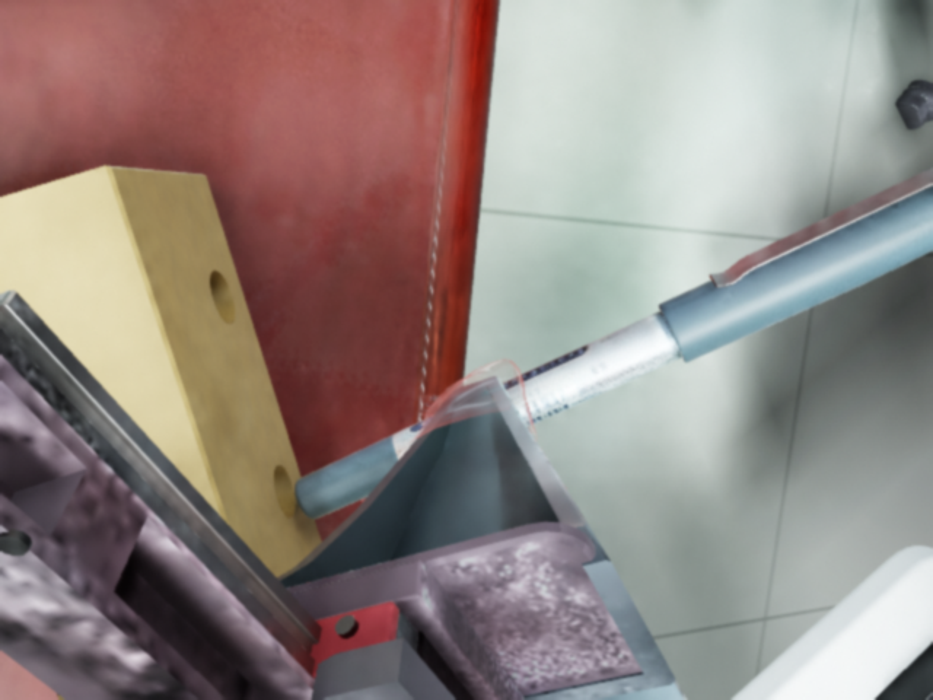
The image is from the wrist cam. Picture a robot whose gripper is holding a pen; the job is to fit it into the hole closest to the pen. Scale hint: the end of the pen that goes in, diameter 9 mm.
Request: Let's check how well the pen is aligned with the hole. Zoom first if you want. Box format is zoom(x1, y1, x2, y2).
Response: zoom(260, 410, 450, 600)
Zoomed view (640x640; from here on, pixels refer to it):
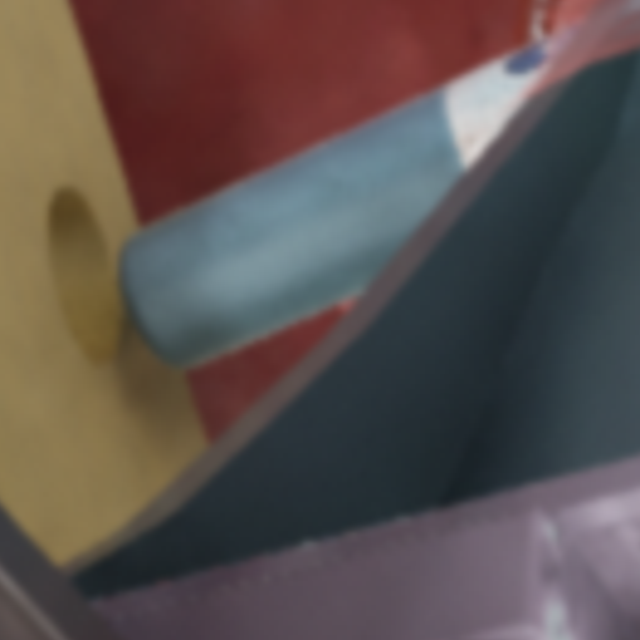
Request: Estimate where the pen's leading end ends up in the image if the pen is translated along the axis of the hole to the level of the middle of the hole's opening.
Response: (78,324)
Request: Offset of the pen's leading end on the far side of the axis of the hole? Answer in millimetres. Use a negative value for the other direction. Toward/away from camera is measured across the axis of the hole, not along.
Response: -3.0
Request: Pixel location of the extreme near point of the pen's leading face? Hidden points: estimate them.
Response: (122,314)
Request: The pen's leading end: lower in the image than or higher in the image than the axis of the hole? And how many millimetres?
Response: 2.7 mm lower
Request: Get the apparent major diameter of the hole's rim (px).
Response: 186
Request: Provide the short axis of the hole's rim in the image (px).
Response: 61
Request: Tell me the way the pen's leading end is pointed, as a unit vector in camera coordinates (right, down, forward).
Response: [-0.89, 0.42, 0.17]
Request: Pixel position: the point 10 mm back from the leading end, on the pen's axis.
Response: (298,238)
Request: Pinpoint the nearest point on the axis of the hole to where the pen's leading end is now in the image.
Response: (155,257)
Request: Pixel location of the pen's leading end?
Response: (150,305)
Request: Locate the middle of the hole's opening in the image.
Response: (84,275)
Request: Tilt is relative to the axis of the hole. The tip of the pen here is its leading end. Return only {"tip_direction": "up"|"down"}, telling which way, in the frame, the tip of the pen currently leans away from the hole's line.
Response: {"tip_direction": "down"}
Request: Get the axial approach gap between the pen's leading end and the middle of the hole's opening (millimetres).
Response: 4.5
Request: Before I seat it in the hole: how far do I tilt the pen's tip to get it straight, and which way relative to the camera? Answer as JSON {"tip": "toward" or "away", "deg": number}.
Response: {"tip": "toward", "deg": 5}
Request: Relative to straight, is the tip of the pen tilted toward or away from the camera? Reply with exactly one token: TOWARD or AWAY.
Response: AWAY
